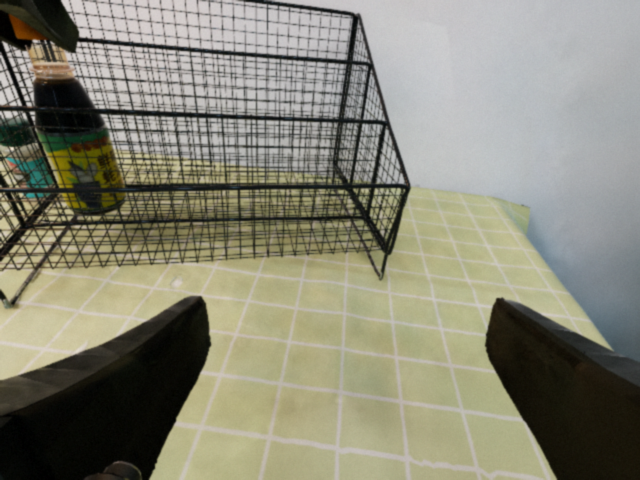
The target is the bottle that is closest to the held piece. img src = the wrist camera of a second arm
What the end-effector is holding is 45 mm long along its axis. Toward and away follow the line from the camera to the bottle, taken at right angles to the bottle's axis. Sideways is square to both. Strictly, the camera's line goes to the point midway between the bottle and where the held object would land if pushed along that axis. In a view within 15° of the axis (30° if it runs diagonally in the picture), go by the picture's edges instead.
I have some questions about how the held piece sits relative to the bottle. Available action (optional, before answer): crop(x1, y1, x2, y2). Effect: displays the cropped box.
crop(0, 20, 100, 120)
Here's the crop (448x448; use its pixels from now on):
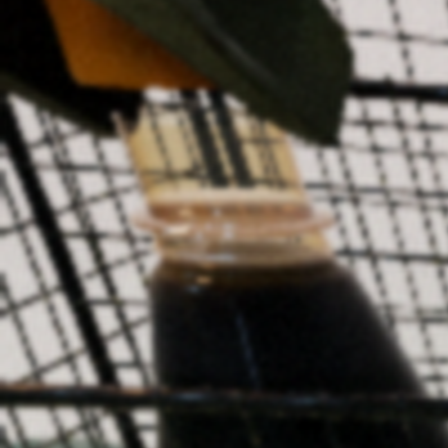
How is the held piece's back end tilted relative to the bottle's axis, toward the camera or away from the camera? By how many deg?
away, 3°
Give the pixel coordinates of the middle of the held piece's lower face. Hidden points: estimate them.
[187, 82]
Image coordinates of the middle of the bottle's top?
[229, 200]
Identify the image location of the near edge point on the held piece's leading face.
[189, 89]
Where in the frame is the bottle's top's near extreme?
[234, 213]
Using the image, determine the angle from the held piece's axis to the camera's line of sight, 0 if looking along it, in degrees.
86°
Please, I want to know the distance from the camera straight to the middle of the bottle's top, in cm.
38.9 cm
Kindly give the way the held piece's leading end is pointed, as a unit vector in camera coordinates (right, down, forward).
[-0.05, 0.82, 0.57]
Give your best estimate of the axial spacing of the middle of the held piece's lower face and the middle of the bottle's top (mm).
19.9 mm
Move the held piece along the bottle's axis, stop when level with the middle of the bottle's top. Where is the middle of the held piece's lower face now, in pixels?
[230, 206]
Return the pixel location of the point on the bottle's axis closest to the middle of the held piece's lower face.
[186, 77]
